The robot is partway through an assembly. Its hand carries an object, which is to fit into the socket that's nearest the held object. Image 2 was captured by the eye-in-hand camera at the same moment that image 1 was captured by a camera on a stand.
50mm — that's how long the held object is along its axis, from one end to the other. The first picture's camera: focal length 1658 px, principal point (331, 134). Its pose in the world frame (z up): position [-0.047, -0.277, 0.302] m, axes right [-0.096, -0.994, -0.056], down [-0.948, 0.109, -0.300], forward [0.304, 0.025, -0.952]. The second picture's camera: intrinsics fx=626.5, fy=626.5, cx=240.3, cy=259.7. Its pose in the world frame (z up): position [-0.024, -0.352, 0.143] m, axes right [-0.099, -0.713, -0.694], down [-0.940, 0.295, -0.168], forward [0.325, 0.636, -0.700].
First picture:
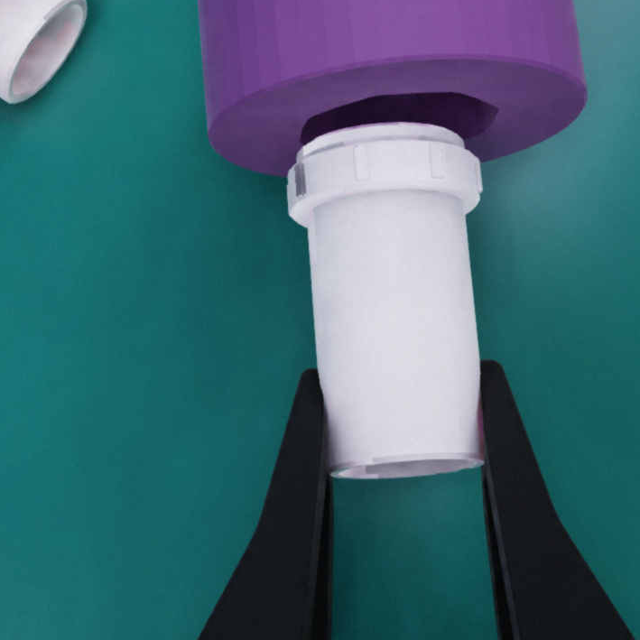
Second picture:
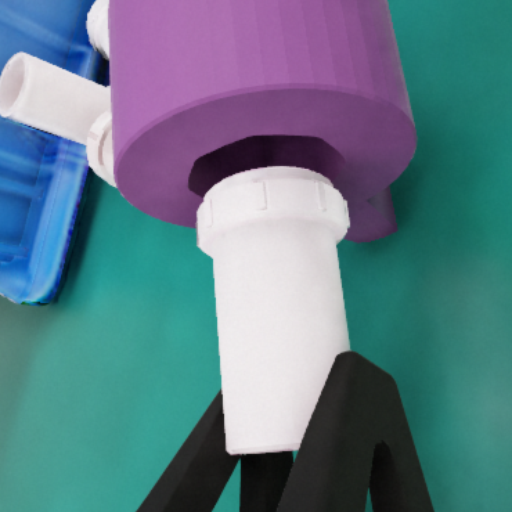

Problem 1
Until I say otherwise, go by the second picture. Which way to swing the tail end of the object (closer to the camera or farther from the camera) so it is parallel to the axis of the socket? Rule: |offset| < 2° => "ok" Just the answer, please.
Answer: ok

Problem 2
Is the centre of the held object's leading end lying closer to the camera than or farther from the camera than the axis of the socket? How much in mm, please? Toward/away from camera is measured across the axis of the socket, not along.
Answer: farther, 5 mm

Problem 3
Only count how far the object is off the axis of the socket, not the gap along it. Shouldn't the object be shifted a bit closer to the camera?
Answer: Yes

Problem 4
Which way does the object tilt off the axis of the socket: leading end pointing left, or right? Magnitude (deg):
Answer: right, 1°

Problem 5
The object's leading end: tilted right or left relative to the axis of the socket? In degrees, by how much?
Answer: right, 1°
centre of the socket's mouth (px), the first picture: (398, 126)
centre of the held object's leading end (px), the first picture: (379, 147)
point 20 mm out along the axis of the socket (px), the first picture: (412, 249)
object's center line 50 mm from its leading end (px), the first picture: (407, 466)
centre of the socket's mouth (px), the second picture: (265, 175)
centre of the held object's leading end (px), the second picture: (268, 194)
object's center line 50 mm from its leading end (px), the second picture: (294, 446)
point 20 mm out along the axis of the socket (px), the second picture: (277, 269)
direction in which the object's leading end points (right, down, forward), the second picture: [-0.08, -0.95, 0.31]
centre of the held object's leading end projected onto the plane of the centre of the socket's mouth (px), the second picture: (267, 186)
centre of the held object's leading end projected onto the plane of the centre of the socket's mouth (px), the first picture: (378, 136)
